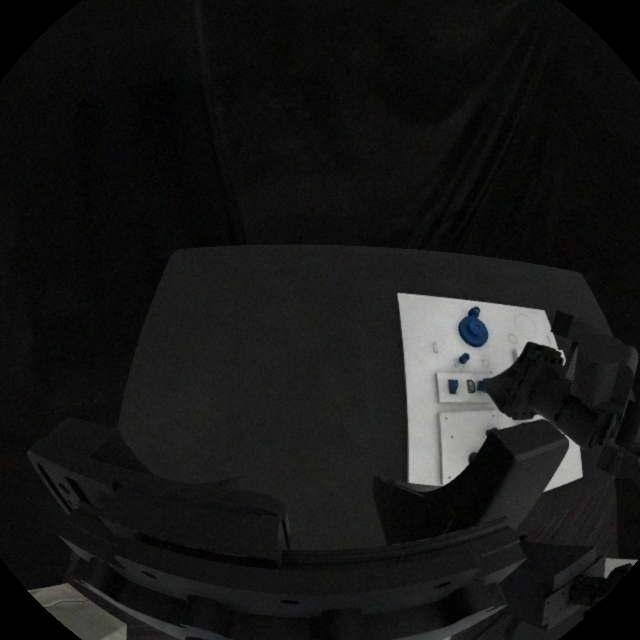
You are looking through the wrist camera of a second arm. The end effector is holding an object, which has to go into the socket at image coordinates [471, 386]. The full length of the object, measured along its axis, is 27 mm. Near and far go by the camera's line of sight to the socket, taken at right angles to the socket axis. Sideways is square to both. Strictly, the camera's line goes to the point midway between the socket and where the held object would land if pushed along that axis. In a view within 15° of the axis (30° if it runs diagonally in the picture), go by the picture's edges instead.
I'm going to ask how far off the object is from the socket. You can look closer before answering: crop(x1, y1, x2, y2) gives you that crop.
crop(430, 330, 530, 430)
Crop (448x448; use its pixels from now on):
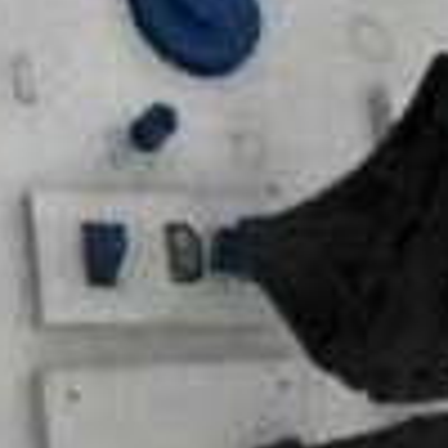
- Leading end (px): (220, 252)
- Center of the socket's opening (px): (185, 253)
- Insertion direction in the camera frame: [-0.03, 0.54, 0.84]
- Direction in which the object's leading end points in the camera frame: [-0.22, 0.24, 0.95]
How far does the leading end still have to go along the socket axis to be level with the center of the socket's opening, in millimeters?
Unclear at this size: roughly 0 to 10 mm. A closer look would settle it.
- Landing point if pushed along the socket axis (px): (215, 255)
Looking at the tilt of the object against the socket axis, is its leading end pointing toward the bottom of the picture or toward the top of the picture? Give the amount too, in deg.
Unclear from this view: probably between 35° up and 4° down. A closer look or another angle would help.
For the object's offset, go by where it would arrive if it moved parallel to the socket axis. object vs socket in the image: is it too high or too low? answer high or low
low
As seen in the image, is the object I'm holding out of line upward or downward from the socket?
downward
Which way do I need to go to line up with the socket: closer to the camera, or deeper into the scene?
Closer to the camera.
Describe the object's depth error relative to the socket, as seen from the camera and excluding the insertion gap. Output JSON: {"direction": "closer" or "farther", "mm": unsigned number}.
{"direction": "farther", "mm": 11.3}
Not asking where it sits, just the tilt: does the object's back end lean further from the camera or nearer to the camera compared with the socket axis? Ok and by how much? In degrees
Unclear from this view: somewhere between 12° nearer and 27° further. A closer look or another angle would help.
